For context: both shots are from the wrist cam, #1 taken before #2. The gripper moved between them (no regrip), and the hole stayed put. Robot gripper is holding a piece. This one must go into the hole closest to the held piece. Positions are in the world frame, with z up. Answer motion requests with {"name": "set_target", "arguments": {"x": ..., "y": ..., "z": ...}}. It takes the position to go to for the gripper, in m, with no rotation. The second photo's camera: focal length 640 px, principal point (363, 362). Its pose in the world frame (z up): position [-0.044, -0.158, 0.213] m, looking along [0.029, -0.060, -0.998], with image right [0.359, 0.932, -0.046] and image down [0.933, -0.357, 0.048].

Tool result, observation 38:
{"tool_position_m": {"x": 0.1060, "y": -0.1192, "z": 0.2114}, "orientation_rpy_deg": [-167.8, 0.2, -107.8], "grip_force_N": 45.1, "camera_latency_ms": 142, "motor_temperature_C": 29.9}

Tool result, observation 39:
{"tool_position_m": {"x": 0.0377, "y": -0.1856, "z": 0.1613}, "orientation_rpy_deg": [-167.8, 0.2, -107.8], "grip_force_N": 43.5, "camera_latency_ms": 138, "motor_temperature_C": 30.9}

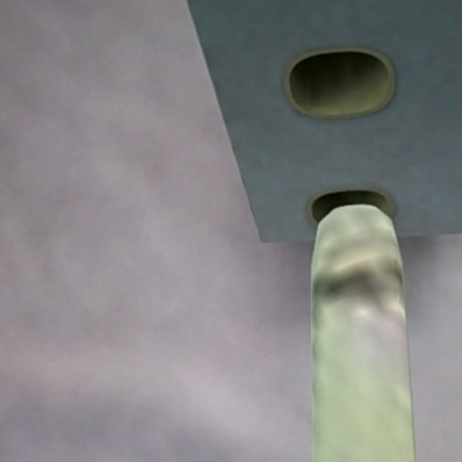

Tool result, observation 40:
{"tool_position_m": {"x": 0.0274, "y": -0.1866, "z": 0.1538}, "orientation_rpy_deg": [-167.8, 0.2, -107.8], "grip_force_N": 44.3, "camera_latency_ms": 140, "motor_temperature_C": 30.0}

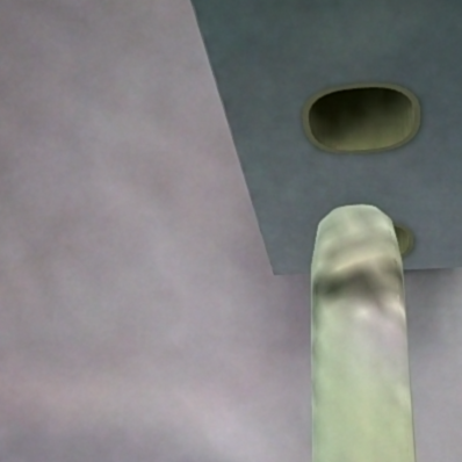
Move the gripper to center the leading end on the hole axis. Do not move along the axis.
{"name": "set_target", "arguments": {"x": 0.0281, "y": -0.1851, "z": 0.1534}}

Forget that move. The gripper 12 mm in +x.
{"name": "set_target", "arguments": {"x": 0.0394, "y": -0.1866, "z": 0.1538}}
